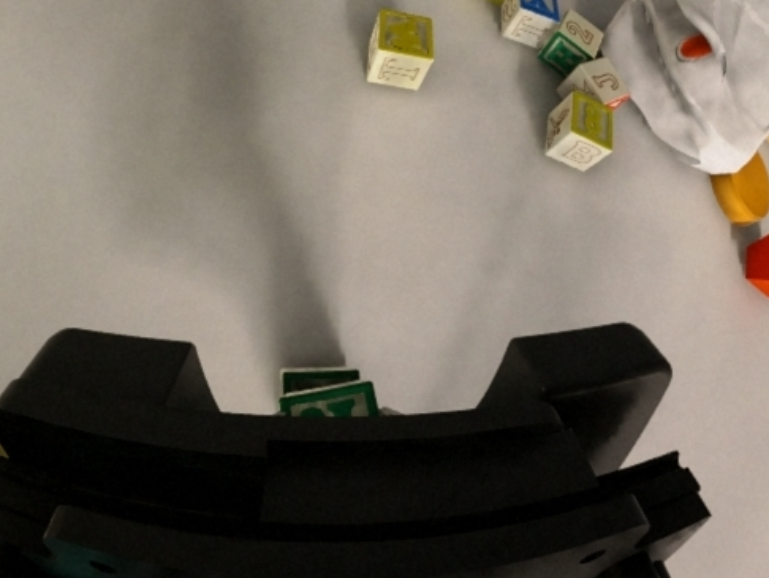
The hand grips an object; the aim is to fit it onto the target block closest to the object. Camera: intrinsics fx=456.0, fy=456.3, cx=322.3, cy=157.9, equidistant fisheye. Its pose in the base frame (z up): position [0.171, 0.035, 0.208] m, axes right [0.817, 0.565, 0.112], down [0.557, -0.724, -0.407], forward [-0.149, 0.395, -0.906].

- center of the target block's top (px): [322, 408]
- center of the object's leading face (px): [333, 424]
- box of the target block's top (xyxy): [281, 368, 363, 447]
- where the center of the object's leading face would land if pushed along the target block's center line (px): [332, 422]
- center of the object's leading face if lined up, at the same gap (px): [323, 409]
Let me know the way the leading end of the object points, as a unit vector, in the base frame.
[0.13, 0.04, -0.99]
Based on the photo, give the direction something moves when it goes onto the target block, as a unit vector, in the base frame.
[0.00, 0.00, -1.00]
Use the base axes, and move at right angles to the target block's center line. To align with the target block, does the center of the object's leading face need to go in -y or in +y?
+y
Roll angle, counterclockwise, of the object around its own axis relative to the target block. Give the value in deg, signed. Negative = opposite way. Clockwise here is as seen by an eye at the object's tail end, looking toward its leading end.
9
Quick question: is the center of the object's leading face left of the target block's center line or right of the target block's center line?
right
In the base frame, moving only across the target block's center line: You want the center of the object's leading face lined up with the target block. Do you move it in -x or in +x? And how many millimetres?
-x, 6.2 mm
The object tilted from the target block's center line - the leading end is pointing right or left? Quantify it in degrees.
Can't tell exactly from this view: probably between 1° left and 28° right. I'd look again from closer, or from another side.
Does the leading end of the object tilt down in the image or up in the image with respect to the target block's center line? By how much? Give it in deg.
Can't tell exactly from this view: probably between 14° up and 14° down. I'd look again from closer, or from another side.
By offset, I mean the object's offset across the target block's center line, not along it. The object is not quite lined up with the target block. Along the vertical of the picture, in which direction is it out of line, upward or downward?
Downward
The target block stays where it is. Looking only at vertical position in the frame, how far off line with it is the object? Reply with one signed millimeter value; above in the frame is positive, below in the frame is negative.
-5.8 mm
